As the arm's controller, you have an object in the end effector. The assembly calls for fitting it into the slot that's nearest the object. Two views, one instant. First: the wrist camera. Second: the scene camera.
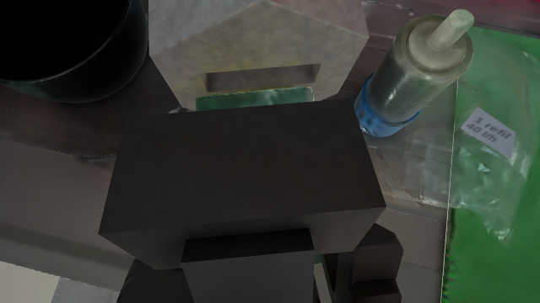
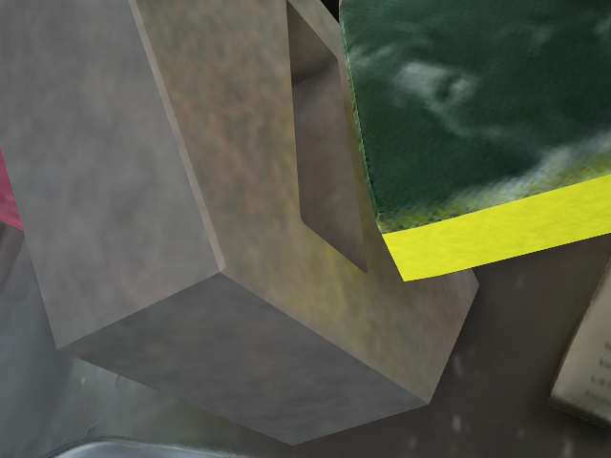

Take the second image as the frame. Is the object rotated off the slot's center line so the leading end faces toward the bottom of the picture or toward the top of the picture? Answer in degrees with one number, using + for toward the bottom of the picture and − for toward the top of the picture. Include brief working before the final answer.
Leading end at [364, 128]
50 mm back along its center line: [585, 57]
If it were straight, that would be at [576, 14]
The difference has a component of 44.4 px toward the bottom of the picture
At about 4.81 px/mm, that's 44.4 / 4.81 = 9.2 mm
Its tail end leans asin(9.2 / 50) = 11° that way, so its leading end points toward the top of the picture
So: -11
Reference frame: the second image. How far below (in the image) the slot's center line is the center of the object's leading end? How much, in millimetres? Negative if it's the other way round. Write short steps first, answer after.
Leading end at [364, 128], slot at [322, 123]
Gap along the axis ≈ 9.8 mm
Pushed straight in, it lands at [329, 146]
Its miss has a component of 23.5 px toward the bottom of the picture
Scale that way ≈ 4.14 px/mm
Offset = 23.5 / 4.14 = 5.7 mm
So: 5.7
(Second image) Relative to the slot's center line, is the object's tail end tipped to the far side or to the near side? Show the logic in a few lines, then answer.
If it were straight, the object would be seen about 73° from end-on
It's seen about 83° from end-on
Its tail end leans 83 - 73 = 10° to the far side, so its leading end points to the near side
So: far side
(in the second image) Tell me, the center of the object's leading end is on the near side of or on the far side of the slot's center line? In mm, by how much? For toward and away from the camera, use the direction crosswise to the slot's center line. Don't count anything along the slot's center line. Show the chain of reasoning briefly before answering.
The second image: leading end at [364, 128], slot at [322, 123]
The first image: leading end at [253, 94], slot at [261, 78]
Let g be the gap along the axis, d the offset away from the second image's camera, and s the offset downward in the second image
s ≈ 5.7 mm
In the second image it looks 8.0 mm out along the axis: 0.94 g + 0.34 d - 0.01 s = 8.0
In the first image it looks -6.4 mm across the axis (right is positive): 0.71 d - 0.7 s = -6.4
Solving: g = 9.8 mm, d = -3.4 mm
So: near side, 3.4 mm
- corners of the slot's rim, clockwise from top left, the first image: [200, 73], [321, 63], [314, 82], [207, 92]
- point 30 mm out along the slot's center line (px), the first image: [266, 120]
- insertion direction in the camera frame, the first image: [-0.11, -0.96, 0.25]
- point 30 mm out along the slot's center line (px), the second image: [433, 62]
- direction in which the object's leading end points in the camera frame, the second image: [-0.93, 0.27, 0.25]
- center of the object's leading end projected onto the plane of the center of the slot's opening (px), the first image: [252, 80]
